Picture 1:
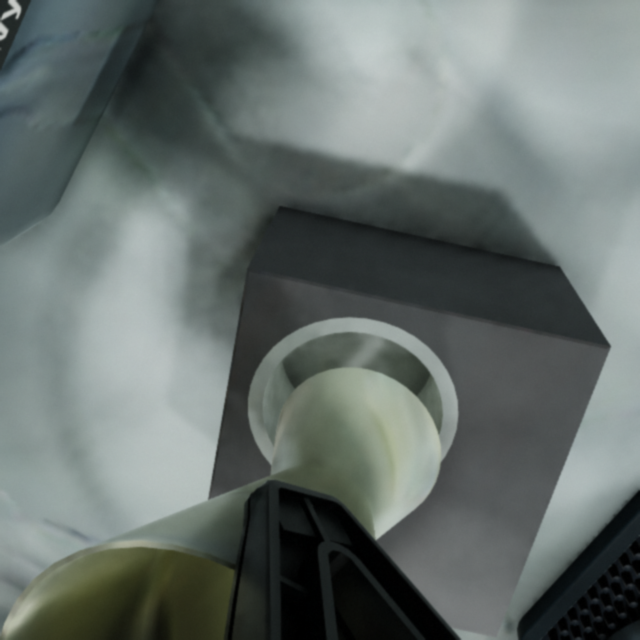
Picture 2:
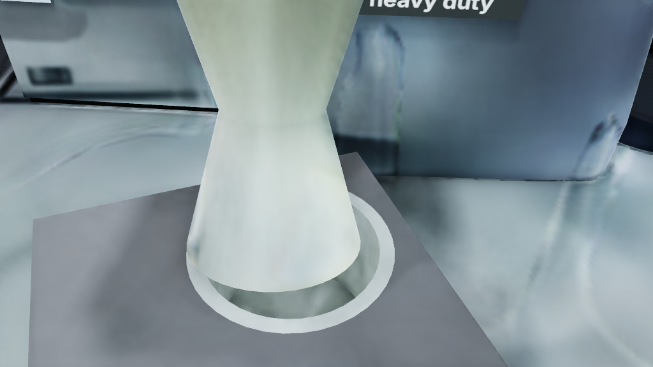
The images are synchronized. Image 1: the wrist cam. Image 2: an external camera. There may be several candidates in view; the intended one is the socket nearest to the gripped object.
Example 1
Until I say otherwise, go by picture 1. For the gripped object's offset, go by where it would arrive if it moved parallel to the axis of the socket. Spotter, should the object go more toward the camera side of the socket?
Yes
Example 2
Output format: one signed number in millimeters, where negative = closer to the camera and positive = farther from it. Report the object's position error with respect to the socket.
5.7
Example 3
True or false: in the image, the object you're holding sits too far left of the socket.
False
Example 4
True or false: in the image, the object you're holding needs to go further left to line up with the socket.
True
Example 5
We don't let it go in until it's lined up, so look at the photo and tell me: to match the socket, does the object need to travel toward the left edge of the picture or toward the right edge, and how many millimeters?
Toward the left edge, 1.8 mm
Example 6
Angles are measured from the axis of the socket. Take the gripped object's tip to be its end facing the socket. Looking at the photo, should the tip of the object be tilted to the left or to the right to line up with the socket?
To the left.
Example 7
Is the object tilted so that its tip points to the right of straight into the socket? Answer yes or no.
yes
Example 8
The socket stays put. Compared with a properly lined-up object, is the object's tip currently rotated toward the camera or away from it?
The tip is rotated 7° away from the camera.
